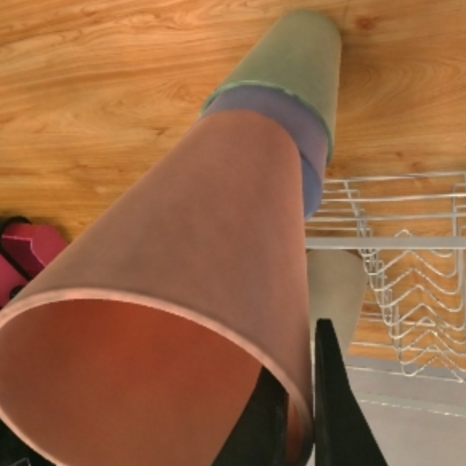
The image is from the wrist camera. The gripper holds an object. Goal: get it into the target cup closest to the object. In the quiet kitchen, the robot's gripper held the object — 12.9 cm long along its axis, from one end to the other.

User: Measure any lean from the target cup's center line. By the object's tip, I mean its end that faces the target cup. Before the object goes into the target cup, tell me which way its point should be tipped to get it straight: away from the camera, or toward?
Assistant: Toward

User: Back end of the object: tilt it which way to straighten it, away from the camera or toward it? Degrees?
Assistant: Away from the camera, 16°

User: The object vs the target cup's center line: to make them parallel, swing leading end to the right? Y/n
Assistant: yes

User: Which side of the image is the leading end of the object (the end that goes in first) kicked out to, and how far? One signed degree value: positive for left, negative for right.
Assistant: 2°

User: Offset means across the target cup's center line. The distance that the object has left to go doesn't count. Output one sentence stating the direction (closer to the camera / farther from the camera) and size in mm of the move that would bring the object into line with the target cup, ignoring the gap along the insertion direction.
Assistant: Move it 24.3 mm farther from the camera.

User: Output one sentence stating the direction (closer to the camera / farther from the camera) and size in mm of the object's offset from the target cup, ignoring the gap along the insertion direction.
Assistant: The object is 24.3 mm closer to the camera.

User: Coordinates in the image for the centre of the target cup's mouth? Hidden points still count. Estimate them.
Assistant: [246, 181]

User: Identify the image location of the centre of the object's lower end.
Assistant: [242, 161]

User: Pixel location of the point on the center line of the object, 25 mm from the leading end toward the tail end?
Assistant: [232, 188]

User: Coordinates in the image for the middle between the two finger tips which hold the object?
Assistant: [303, 353]

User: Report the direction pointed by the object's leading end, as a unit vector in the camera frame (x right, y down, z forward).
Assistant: [0.13, -0.45, 0.88]

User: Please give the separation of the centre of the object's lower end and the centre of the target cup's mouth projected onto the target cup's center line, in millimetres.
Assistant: 8.7 mm

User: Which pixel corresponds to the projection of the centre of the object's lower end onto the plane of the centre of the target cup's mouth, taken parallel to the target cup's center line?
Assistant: [247, 150]

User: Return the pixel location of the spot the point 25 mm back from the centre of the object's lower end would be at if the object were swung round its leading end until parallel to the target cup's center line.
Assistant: [226, 197]

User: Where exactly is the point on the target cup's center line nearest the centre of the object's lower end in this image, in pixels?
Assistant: [241, 192]
